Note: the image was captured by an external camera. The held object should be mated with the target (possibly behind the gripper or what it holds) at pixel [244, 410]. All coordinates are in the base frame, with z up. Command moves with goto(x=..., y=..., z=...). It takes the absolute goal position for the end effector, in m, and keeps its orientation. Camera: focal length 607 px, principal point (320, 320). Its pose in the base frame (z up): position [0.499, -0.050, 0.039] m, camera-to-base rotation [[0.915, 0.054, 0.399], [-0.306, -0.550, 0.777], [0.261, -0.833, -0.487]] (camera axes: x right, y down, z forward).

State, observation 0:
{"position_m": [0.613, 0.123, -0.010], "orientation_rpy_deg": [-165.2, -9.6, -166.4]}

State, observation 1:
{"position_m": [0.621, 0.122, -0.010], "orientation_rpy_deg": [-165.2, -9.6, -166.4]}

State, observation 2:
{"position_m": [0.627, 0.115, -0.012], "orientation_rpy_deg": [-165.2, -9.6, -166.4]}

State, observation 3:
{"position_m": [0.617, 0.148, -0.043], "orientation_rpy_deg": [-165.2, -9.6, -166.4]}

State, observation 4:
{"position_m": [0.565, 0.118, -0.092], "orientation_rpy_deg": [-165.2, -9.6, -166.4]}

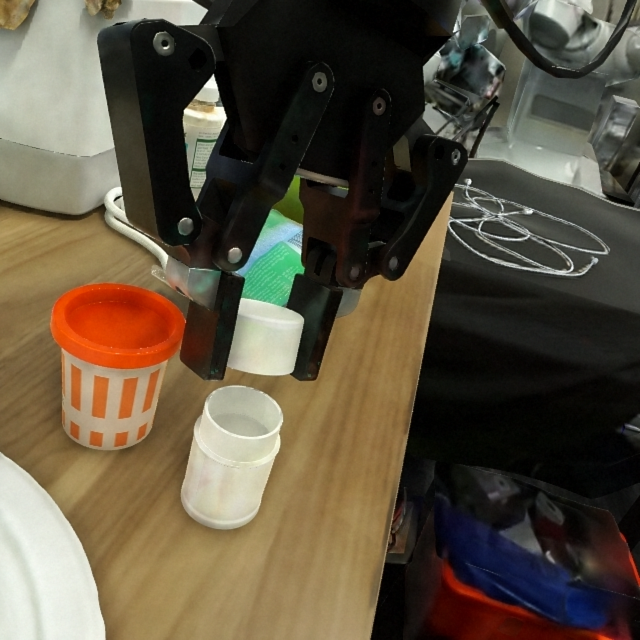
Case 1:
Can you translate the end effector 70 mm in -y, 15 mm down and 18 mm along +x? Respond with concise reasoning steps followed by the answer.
Now at [0.565, 0.118, -0.092]
Move by [0.018, -0.070, -0.015]
x: 0.565 + 0.018 = 0.583
y: 0.118 - 0.070 = 0.048
z: -0.092 - 0.015 = -0.107
So: goto(x=0.583, y=0.048, z=-0.107)

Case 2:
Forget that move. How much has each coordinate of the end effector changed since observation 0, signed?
[-0.048, -0.005, -0.082]

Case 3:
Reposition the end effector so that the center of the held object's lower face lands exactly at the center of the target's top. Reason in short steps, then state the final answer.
Now at [0.565, 0.118, -0.092]
Move by [0.001, -0.005, -0.019]
x: 0.565 + 0.001 = 0.566
y: 0.118 - 0.005 = 0.113
z: -0.092 - 0.019 = -0.111
So: goto(x=0.566, y=0.113, z=-0.111)
